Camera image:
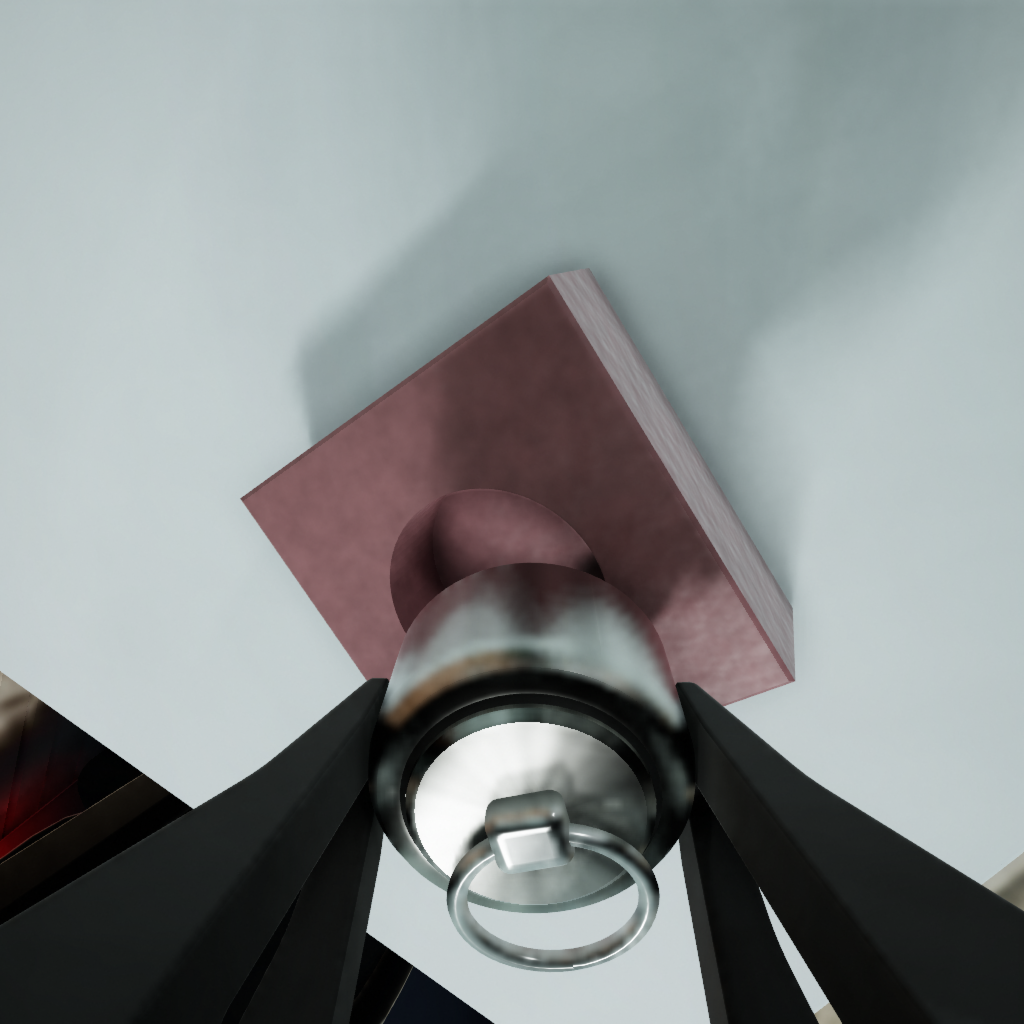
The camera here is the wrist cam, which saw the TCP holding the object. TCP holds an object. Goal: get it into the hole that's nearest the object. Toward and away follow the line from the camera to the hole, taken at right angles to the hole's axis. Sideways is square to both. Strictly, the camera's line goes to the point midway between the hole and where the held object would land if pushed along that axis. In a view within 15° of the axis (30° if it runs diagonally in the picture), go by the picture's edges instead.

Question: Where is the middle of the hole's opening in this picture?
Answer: (494, 599)
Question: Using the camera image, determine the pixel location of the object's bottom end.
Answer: (531, 683)
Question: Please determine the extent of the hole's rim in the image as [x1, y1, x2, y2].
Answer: [390, 488, 609, 700]
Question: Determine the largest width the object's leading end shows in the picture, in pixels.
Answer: 271 px
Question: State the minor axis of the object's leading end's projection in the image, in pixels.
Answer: 230 px
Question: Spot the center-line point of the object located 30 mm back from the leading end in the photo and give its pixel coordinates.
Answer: (530, 820)
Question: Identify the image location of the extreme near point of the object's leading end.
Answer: (600, 576)
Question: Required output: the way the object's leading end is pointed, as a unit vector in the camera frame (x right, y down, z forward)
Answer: [0.03, -0.36, 0.93]
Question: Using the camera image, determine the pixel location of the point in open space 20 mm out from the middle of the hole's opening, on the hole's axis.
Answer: (454, 651)
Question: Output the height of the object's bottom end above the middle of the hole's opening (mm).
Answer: 21 mm
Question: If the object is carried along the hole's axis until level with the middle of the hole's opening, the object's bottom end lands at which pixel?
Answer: (564, 623)
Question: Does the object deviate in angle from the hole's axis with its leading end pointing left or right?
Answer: left
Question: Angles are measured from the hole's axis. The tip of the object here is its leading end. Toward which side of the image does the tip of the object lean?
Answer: Left
